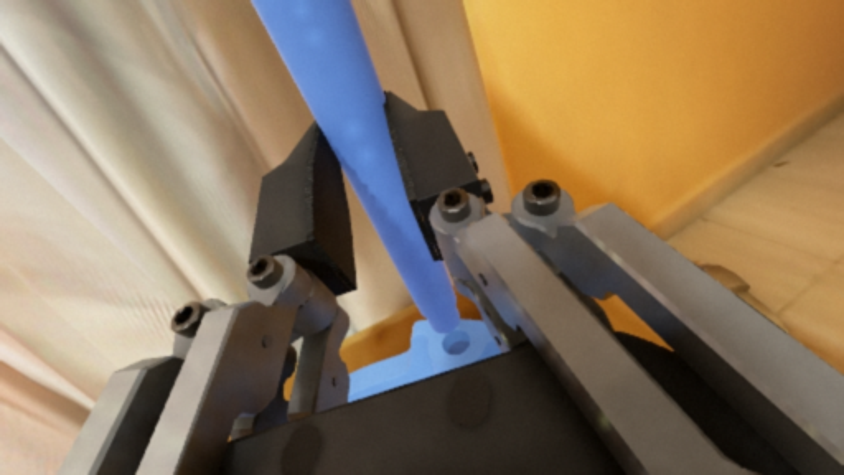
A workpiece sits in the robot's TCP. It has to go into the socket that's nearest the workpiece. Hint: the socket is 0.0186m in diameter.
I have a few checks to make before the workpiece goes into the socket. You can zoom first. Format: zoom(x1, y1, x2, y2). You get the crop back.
zoom(340, 220, 550, 430)
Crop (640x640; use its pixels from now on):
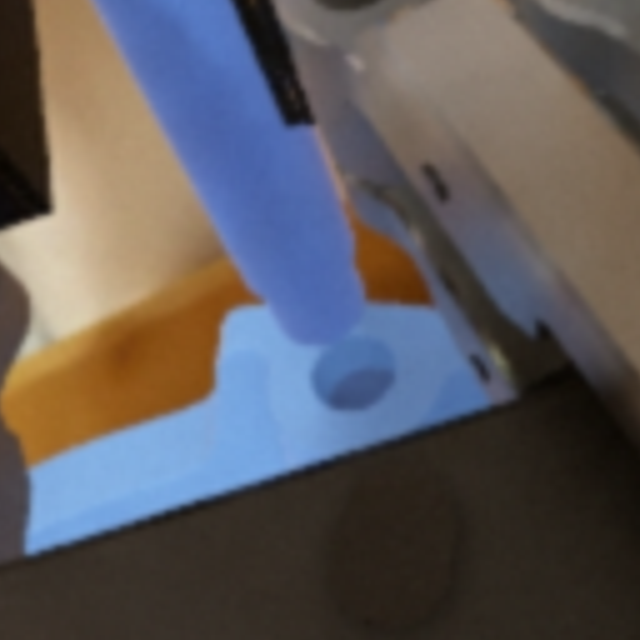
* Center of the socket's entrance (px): [353, 372]

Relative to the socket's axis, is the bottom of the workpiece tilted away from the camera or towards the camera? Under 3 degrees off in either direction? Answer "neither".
Away

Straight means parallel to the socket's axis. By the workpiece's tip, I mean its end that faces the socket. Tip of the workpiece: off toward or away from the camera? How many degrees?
Away, 12°
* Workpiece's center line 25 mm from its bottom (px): [290, 238]
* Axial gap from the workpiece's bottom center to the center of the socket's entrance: 30.9 mm
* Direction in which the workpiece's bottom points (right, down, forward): [0.26, 0.64, 0.72]
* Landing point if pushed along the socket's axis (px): [361, 396]
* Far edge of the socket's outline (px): [338, 340]
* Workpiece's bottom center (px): [319, 304]
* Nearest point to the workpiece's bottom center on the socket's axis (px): [312, 280]
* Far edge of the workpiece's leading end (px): [302, 267]
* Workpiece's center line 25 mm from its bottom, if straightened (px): [279, 216]

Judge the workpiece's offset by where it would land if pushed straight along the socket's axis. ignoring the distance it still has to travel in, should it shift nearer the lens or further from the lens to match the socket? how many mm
further from the lens, 6.5 mm

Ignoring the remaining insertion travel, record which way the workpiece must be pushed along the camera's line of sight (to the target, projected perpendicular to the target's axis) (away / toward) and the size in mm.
Away, 6.5 mm
